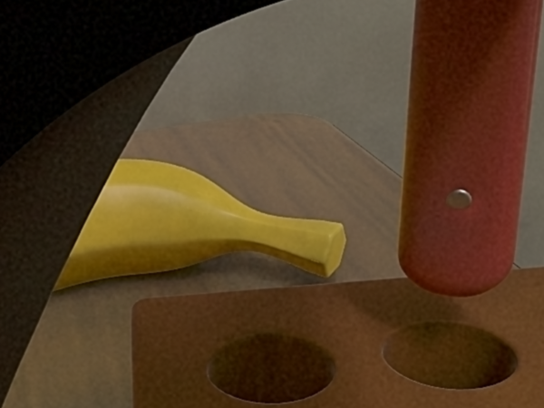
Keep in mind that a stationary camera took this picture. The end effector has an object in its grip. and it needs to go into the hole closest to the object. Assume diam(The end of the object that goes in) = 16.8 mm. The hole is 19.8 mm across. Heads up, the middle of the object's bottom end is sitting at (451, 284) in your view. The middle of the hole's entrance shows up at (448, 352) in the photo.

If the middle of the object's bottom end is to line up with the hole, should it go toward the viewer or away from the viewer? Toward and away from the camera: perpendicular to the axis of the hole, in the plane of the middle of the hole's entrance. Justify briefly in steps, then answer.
Lower end at (451, 284), hole at (448, 352)
Gap along the axis ≈ 9.7 mm
Pushed straight in, it lands at (447, 337)
Its miss has a component of 15.1 px away from the viewer
Scale that way ≈ 3.26 px/mm
Offset = 15.1 / 3.26 = 4.6 mm
=> Toward

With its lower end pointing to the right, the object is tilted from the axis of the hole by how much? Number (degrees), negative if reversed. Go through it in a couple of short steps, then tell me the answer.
Lower end at (451, 284)
30 mm back along its center line: (468, 102)
If it were straight, that would be at (467, 95)
The difference has a component of 1.8 px to the right
At about 7.69 px/mm, that's 1.8 / 7.69 = 0.2 mm
Its top leans asin(0.2 / 30) = 0° that way
=> 0

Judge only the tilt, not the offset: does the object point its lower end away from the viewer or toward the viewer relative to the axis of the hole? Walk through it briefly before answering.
If it were straight, the object would be seen about 63° from end-on
It's seen about 57° from end-on
Its top leans 63 - 57 = 6° toward the viewer, so its lower end points away from the viewer
=> Away
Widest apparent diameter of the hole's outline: 135 px
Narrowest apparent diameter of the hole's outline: 66 px
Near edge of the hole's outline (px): (445, 388)
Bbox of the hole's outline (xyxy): [382, 320, 517, 388]
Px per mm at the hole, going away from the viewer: 3.3
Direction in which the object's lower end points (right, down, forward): [0.12, 0.83, 0.55]
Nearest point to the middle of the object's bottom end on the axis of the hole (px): (452, 298)
